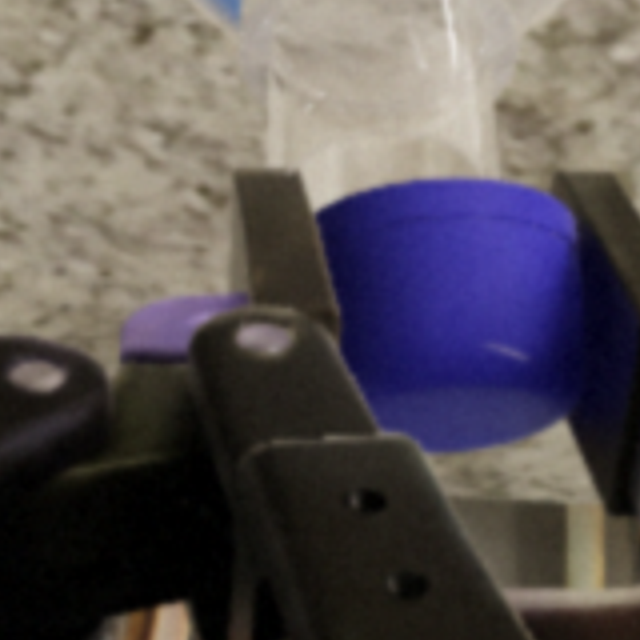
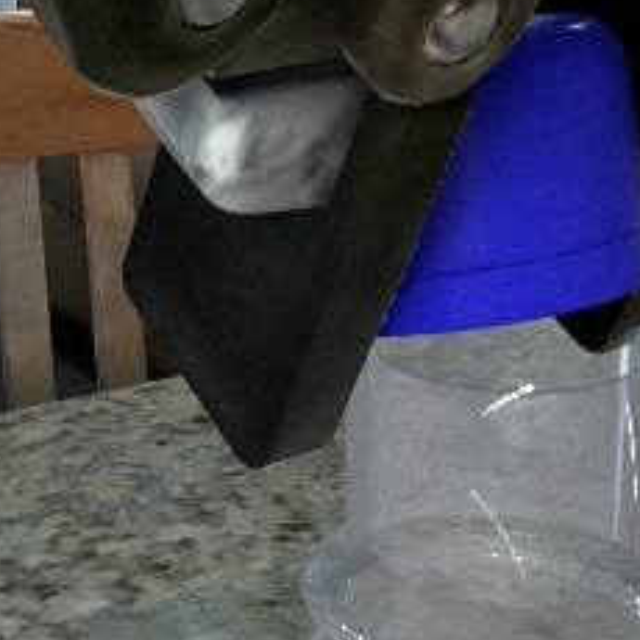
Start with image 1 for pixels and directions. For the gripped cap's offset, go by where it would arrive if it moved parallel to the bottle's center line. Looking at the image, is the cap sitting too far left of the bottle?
No
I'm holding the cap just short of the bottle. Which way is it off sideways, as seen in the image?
Right.
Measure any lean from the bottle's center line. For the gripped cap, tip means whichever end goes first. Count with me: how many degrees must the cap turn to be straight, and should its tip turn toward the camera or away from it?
12 degrees, away from the camera.
